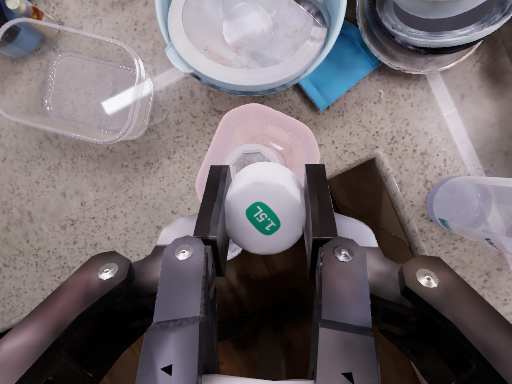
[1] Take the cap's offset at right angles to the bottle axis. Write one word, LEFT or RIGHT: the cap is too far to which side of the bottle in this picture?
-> RIGHT
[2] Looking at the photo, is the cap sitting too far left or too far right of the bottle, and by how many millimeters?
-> Too far right, 7.2 mm
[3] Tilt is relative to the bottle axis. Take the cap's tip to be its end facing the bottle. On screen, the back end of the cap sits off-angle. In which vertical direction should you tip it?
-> Up
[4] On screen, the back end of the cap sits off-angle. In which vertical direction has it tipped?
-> Down
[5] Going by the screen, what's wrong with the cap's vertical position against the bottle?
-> It's low
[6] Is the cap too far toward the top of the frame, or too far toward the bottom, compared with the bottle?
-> Too far toward the bottom
